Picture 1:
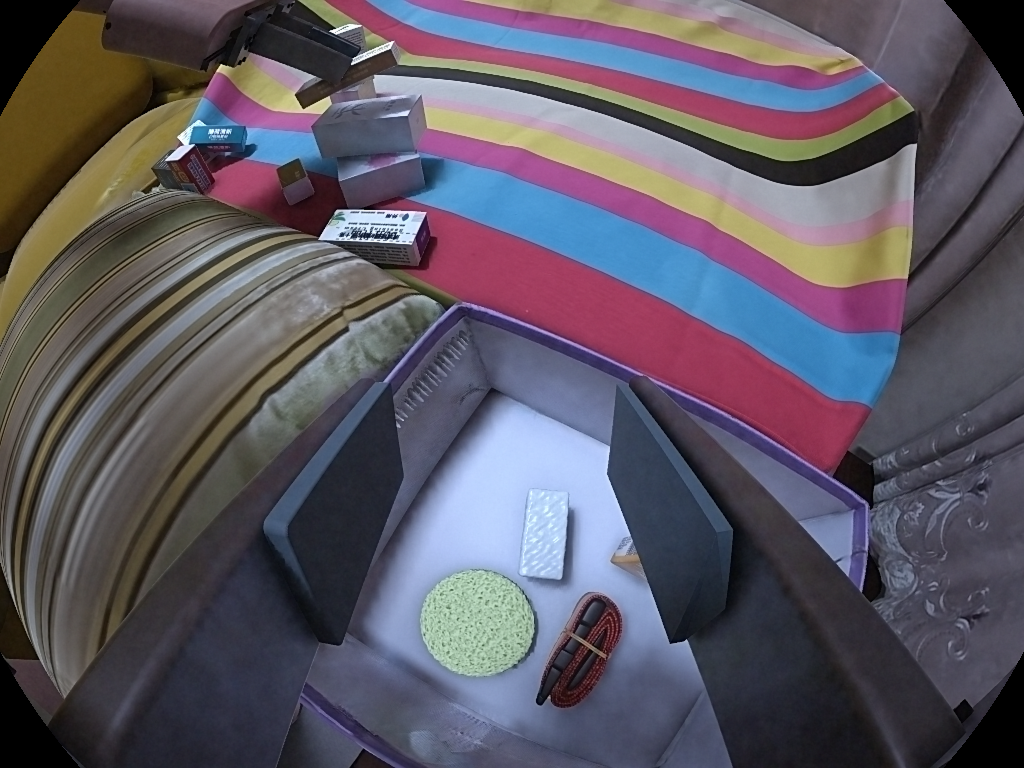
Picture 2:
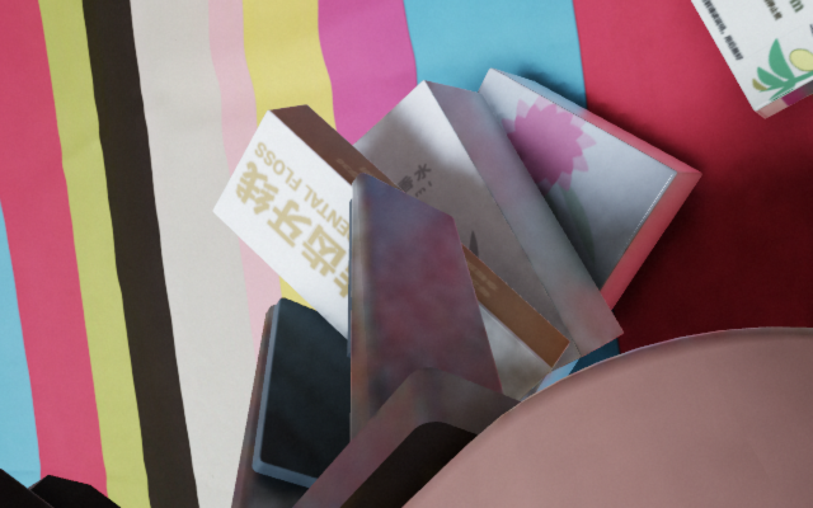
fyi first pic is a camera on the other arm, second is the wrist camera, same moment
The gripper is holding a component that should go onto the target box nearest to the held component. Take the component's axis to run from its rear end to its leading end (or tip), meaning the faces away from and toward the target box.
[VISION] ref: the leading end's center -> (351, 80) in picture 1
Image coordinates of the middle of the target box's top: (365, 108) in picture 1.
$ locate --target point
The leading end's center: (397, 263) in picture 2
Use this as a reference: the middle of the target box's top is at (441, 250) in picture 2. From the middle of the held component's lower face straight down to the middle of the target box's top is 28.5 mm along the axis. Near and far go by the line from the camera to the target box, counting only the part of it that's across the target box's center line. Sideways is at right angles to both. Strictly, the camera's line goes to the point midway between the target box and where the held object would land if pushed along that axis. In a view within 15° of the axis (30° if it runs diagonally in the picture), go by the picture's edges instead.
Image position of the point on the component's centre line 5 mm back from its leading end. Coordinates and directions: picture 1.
(349, 75)
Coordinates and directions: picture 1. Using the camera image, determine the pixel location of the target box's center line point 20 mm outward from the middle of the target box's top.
(360, 87)
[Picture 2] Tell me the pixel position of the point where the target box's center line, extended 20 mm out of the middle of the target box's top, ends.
(398, 257)
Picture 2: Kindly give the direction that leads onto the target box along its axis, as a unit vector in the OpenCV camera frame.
[0.56, -0.08, 0.82]
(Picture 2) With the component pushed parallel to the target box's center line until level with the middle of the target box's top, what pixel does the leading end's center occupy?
(459, 253)
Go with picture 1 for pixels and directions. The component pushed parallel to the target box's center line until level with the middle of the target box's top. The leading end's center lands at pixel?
(359, 111)
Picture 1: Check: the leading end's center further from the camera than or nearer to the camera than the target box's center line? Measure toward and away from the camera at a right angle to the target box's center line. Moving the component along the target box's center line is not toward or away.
nearer
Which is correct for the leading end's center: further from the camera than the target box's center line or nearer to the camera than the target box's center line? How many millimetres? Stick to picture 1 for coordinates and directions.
nearer, 2 mm
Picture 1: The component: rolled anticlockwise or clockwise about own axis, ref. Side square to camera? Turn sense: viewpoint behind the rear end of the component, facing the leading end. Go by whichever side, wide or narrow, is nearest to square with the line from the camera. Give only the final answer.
clockwise
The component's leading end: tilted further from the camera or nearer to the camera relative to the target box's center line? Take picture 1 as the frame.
nearer
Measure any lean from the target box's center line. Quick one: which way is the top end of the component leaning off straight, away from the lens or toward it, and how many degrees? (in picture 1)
Away from the lens, 6°
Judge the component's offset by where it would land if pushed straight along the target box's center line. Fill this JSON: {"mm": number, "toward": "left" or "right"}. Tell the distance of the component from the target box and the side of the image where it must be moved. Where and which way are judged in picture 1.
{"mm": 5, "toward": "right"}
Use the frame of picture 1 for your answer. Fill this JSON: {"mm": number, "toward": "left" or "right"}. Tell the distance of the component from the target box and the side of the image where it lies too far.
{"mm": 5, "toward": "left"}
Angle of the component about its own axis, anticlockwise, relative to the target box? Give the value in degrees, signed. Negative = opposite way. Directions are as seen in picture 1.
14
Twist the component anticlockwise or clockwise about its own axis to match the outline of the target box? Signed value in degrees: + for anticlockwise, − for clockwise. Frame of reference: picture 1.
-14
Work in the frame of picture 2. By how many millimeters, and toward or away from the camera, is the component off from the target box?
6 mm toward the camera.
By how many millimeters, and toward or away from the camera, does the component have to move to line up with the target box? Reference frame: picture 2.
6 mm away from the camera.
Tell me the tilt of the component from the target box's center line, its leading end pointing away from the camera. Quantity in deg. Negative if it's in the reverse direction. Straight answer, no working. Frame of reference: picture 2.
6
